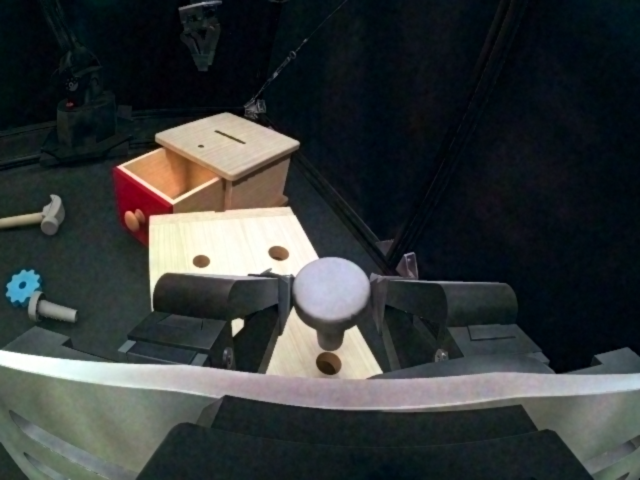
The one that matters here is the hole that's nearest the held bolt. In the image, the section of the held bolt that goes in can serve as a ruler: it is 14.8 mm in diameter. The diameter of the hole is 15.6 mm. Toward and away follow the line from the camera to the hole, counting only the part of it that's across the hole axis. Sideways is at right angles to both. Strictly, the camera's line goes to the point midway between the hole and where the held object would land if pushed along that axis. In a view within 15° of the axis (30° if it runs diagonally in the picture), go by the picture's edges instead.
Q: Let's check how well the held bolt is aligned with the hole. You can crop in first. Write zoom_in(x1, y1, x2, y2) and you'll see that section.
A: zoom_in(270, 270, 420, 420)
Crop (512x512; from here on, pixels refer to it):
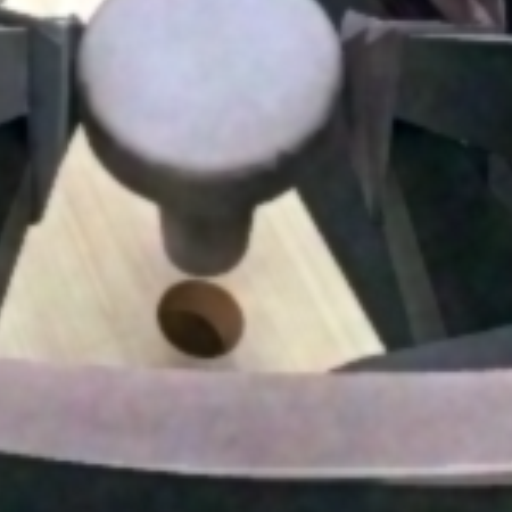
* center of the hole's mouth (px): (201, 318)
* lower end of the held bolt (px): (205, 239)
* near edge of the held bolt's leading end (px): (186, 275)
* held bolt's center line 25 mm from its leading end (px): (207, 169)
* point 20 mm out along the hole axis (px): (234, 262)
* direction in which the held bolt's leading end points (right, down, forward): [0.02, 0.68, 0.74]
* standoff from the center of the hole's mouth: 14 mm
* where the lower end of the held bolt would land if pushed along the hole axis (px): (183, 279)
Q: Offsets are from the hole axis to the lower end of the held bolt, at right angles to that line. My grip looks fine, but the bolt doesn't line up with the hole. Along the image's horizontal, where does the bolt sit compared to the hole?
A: To the left of it.
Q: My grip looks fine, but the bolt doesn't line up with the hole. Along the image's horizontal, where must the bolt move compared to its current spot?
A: To the right of it.
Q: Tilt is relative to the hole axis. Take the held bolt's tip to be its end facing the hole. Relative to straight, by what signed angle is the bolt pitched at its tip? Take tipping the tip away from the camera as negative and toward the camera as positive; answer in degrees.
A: -14°
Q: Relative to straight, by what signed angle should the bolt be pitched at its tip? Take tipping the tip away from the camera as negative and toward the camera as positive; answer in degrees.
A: +14°
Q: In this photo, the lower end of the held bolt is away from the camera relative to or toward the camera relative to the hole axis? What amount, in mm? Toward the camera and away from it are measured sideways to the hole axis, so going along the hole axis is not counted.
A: 5 mm away
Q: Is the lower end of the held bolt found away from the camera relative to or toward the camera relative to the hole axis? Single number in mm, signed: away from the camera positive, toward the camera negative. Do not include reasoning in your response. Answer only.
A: 5
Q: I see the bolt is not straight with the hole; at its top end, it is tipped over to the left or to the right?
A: It is tipped to the left.
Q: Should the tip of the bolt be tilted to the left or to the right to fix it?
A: The tip should be tilted to the left.
